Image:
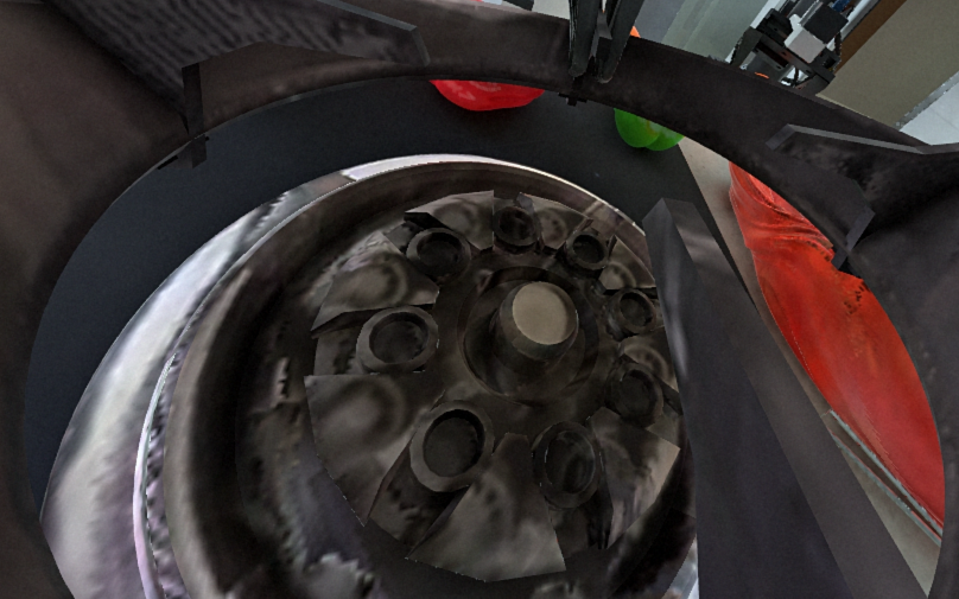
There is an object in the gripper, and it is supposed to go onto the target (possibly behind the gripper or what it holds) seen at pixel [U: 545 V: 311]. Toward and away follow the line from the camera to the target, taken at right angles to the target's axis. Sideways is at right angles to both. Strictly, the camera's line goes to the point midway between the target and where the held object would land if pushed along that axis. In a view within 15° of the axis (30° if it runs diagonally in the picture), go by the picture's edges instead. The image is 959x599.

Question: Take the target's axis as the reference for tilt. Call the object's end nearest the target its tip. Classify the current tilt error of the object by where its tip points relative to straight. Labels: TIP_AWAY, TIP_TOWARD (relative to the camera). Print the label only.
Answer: TIP_TOWARD

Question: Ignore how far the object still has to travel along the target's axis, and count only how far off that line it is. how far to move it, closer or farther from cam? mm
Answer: closer, 6.8 mm

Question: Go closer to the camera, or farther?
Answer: Closer.

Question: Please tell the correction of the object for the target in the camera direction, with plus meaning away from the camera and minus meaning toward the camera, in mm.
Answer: -6.8 mm

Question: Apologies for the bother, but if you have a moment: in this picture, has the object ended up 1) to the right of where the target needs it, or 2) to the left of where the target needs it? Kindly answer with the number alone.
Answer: 2

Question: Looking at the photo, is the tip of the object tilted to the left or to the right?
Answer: To the right.
